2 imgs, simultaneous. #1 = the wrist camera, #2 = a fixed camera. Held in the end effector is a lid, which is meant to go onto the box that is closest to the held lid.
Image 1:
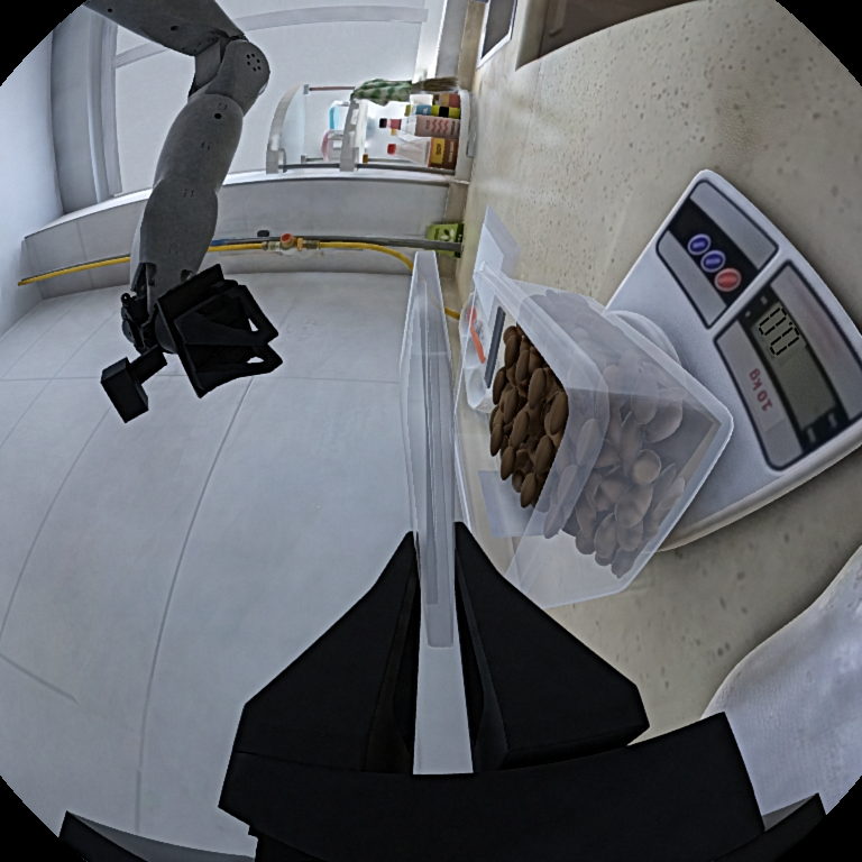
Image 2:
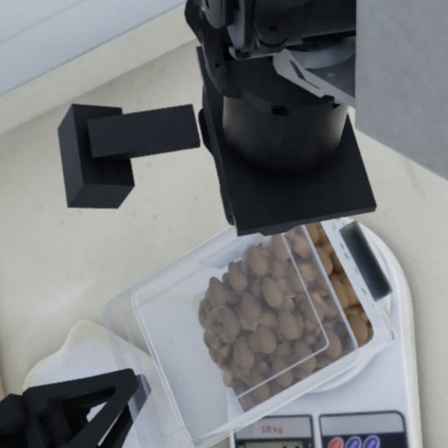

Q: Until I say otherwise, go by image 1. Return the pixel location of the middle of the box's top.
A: x=481, y=420
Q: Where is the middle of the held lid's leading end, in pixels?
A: x=443, y=418
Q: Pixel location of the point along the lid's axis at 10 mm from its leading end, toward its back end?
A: x=421, y=419
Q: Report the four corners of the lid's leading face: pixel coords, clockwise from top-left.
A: x=434, y=247, x=454, y=376, x=453, y=655, x=440, y=428
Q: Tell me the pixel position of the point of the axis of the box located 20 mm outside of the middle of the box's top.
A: x=441, y=418
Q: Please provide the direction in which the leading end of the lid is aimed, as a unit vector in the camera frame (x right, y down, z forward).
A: [1.00, -0.04, -0.01]
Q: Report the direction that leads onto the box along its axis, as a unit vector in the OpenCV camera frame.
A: [0.99, 0.05, 0.11]
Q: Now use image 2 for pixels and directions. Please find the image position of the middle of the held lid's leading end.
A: x=226, y=331
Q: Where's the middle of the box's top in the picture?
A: x=248, y=314
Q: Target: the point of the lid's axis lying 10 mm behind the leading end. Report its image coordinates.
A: x=219, y=328
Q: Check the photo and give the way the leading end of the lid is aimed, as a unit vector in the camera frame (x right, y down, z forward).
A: [0.41, 0.38, 0.83]
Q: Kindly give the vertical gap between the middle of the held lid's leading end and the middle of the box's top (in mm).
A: 21 mm
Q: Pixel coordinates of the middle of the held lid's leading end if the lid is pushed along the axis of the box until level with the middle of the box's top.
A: x=239, y=332
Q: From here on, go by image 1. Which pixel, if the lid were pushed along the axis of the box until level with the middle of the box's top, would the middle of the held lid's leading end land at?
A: x=488, y=421
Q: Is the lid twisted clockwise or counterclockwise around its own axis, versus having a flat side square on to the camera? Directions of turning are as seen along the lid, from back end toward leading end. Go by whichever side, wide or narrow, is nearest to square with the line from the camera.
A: clockwise
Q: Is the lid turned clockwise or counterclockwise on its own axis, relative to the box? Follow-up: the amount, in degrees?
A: 0°
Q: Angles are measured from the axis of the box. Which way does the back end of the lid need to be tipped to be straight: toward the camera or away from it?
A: The back end needs to be tipped toward the camera.
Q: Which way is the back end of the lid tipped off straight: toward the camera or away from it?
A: The back end is tipped away from the camera.
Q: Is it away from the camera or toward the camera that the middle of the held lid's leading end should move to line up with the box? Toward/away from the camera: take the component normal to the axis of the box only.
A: away
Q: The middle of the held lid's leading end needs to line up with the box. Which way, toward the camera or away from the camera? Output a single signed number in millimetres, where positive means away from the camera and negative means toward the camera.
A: +14
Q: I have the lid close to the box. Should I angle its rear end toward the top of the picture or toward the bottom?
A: Top
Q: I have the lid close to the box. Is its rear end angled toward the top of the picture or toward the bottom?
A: Bottom
